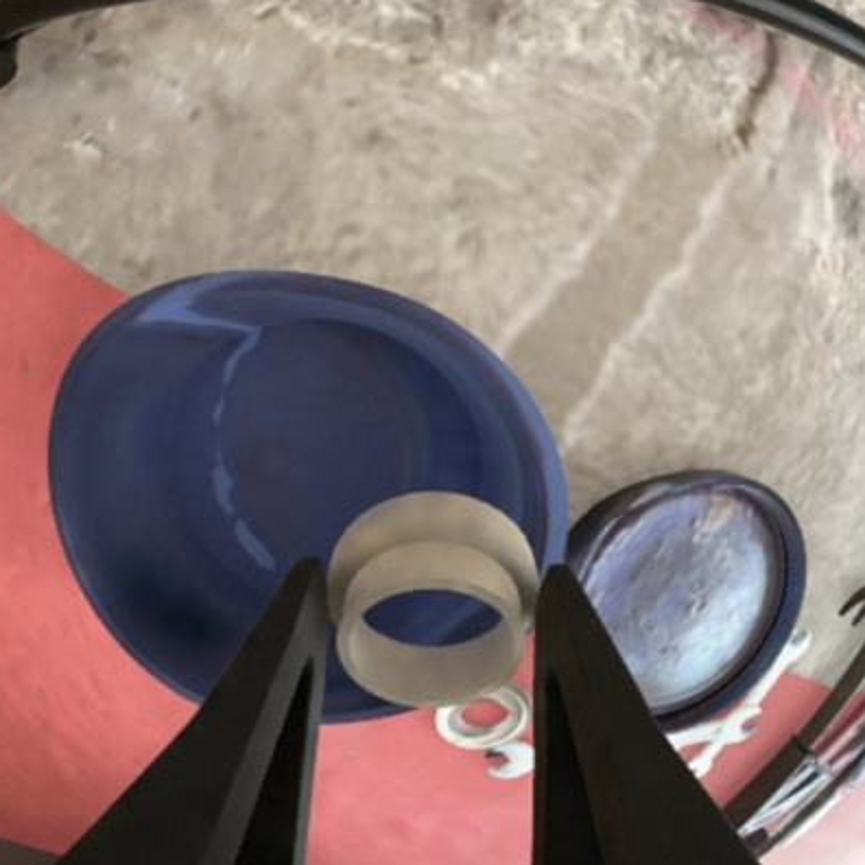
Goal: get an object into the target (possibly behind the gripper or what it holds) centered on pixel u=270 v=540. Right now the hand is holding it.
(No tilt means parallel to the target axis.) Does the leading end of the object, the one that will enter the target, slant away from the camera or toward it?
toward
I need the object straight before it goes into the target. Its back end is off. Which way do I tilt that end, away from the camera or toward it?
Toward the camera.
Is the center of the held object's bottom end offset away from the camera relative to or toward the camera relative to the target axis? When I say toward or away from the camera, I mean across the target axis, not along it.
Toward
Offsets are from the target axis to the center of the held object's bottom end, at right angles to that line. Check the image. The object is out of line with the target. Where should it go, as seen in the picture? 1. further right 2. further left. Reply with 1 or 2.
2
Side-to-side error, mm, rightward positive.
35.4 mm
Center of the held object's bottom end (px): [432, 581]
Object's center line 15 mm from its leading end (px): [431, 638]
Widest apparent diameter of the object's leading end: 203 px
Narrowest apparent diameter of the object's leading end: 159 px
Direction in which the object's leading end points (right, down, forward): [0.07, -0.39, 0.92]
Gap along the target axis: 28.0 mm
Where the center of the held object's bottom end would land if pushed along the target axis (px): [432, 520]
